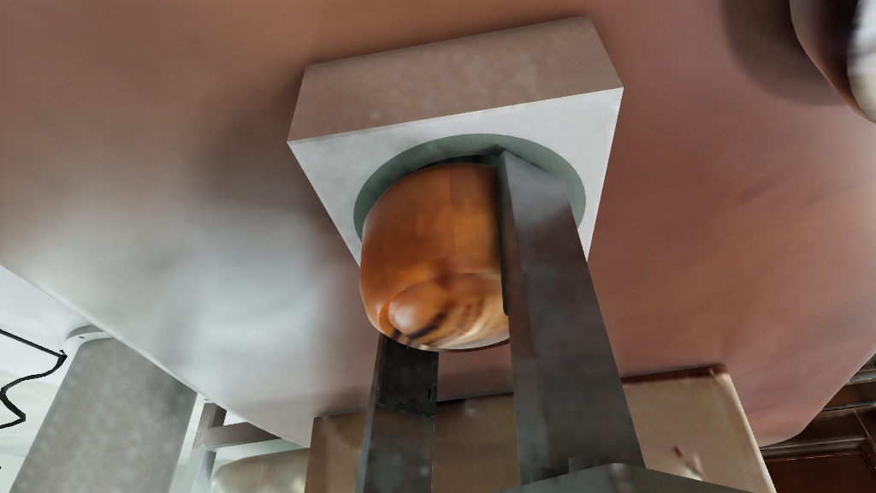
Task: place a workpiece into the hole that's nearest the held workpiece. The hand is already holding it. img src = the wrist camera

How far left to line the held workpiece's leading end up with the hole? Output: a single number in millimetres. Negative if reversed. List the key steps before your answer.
Leading end at (455, 225), hole at (468, 224)
Gap along the axis ≈ 0.5 mm
Pushed straight in, it lands at (455, 224)
Its miss has a component of 13.5 px left
Scale that way ≈ 2.67 px/mm
Offset = 13.5 / 2.67 = 5.1 mm
Answer: -5.1
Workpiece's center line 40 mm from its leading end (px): (464, 322)
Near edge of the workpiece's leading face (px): (448, 161)
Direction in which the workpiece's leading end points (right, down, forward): [-0.05, -0.80, 0.59]
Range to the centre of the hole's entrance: 16.1 cm
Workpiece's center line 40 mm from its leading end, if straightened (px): (462, 322)
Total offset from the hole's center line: 5.2 mm
